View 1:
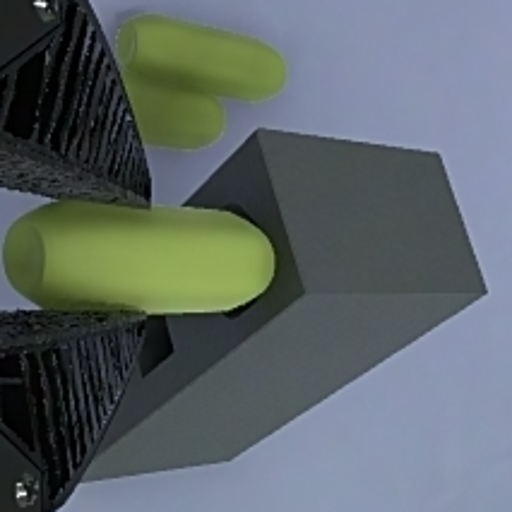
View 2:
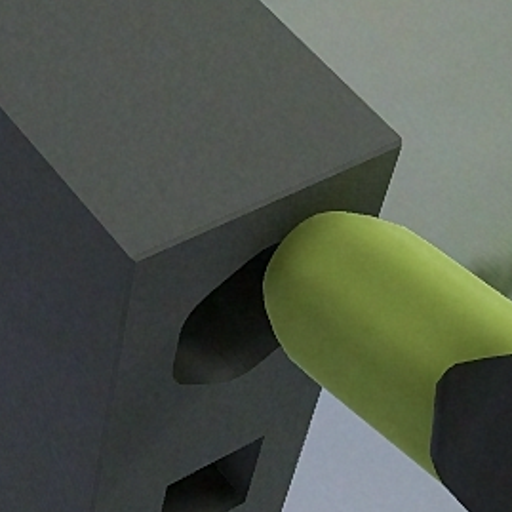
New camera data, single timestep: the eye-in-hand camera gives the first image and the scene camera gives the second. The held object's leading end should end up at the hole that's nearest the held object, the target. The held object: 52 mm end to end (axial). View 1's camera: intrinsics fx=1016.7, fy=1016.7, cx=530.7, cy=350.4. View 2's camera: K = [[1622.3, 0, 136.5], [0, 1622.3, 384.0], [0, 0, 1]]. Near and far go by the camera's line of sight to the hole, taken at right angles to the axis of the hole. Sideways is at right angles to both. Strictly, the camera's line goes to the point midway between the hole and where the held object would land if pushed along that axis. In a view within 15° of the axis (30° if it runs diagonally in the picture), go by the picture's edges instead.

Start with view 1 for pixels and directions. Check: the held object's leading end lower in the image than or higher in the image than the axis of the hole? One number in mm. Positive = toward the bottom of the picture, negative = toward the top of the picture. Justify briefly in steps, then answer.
Leading end at (253, 262), hole at (231, 261)
Gap along the axis ≈ 1.0 mm
Pushed straight in, it lands at (257, 262)
Its miss has a component of 0.6 px toward the bottom of the picture
Scale that way ≈ 4.59 px/mm
Offset = 0.6 / 4.59 = 0.1 mm
=> 0.1
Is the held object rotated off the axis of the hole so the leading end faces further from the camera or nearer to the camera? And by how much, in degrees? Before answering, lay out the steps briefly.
Leading end at (253, 262)
50 mm back along its center line: (35, 256)
If it were straight, that would be at (11, 256)
The difference has a component of 19.8 px nearer to the camera
At about 2.47 px/mm, that's 19.8 / 2.47 = 8.0 mm
Its tail end leans asin(8.0 / 50) = 9° that way, so its leading end points further from the camera
=> further, 9°
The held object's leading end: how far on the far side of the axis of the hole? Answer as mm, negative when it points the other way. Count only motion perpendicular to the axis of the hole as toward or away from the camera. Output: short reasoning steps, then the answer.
View 1: leading end at (253, 262), hole at (231, 261)
View 2: leading end at (302, 258), hole at (254, 314)
Let g be the gap along the axis, d the offset away from view 1's camera, and s the offset downward in view 1
s ≈ 0.1 mm
In view 1 it looks -4.5 mm out along the axis: 0.84 g + 0.54 d = -4.5
In view 2 it looks 8.7 mm across the axis (right is positive): -0.87 d + 0.49 s = 8.7
Solving: g = 1.0 mm, d = -9.9 mm
=> -9.9
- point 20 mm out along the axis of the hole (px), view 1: (147, 259)
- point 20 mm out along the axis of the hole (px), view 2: (355, 427)
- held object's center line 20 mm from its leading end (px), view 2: (422, 350)
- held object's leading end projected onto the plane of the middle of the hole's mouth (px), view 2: (297, 253)
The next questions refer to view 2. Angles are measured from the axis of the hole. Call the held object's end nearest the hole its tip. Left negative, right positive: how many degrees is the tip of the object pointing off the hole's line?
-8°
